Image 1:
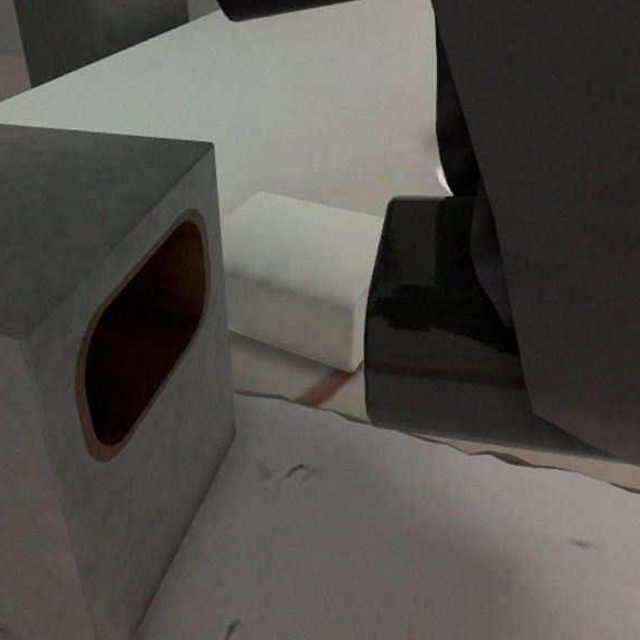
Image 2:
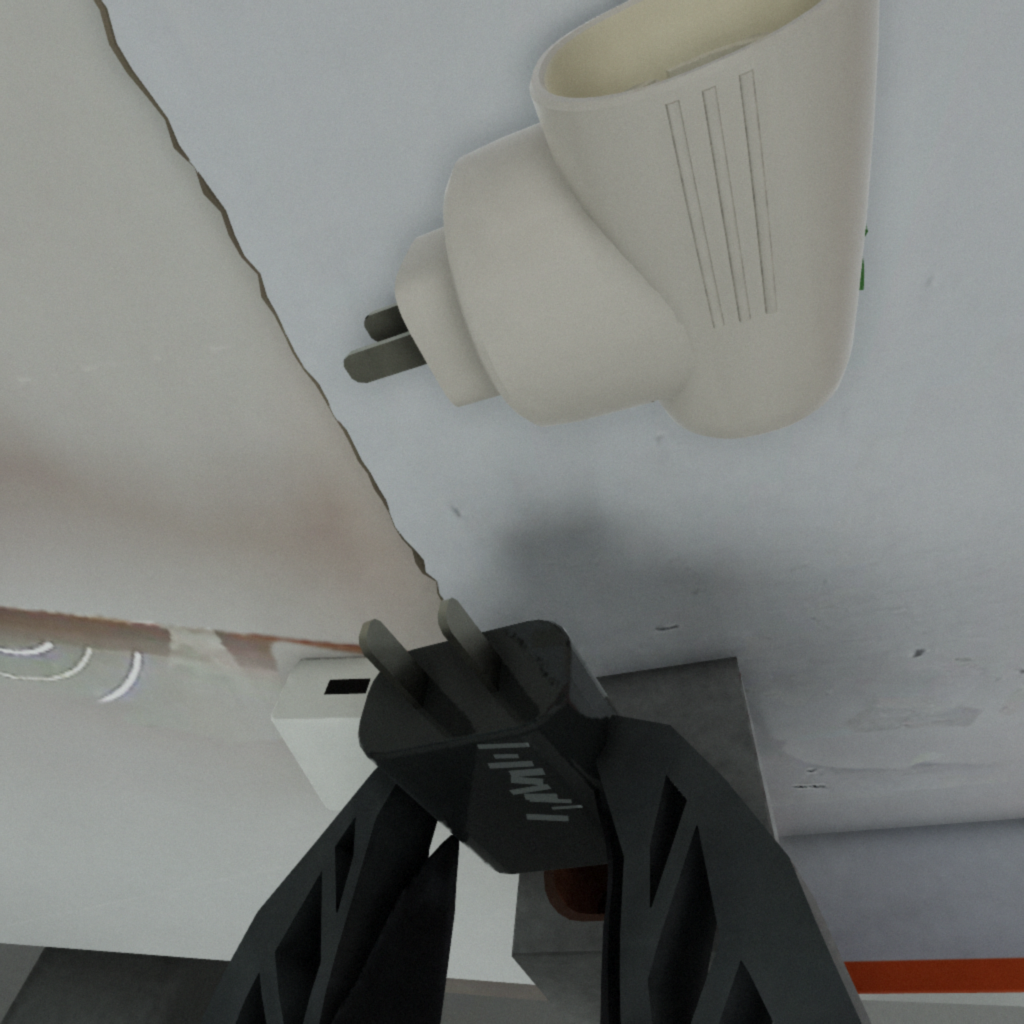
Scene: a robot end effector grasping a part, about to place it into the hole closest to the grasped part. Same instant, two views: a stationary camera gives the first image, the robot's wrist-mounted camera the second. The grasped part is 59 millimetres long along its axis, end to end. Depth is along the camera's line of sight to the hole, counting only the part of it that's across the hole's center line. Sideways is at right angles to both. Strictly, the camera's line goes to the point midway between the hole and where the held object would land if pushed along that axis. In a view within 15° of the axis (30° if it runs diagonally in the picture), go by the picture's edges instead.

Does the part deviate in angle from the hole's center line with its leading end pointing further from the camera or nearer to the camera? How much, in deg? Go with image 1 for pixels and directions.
Nearer, 1.8 degrees
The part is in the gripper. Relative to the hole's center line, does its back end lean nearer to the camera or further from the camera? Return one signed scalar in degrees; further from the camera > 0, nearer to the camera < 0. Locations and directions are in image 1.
1.8
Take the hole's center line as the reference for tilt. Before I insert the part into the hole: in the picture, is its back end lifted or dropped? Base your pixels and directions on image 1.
Lifted
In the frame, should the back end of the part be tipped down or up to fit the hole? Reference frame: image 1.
down
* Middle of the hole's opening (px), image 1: (154, 325)
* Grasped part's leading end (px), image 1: (379, 301)
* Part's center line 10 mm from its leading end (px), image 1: (460, 307)
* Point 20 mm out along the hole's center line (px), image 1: (279, 353)
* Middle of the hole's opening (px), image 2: (639, 854)
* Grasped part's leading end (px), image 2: (568, 813)
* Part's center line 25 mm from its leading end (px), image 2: (510, 745)
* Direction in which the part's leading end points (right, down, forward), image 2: [0.43, 0.71, 0.56]
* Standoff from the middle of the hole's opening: 32.4 mm
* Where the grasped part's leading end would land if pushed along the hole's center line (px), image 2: (613, 893)
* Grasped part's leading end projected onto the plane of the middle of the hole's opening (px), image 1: (165, 263)
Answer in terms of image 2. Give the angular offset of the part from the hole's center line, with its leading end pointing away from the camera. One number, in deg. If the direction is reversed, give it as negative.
0.9
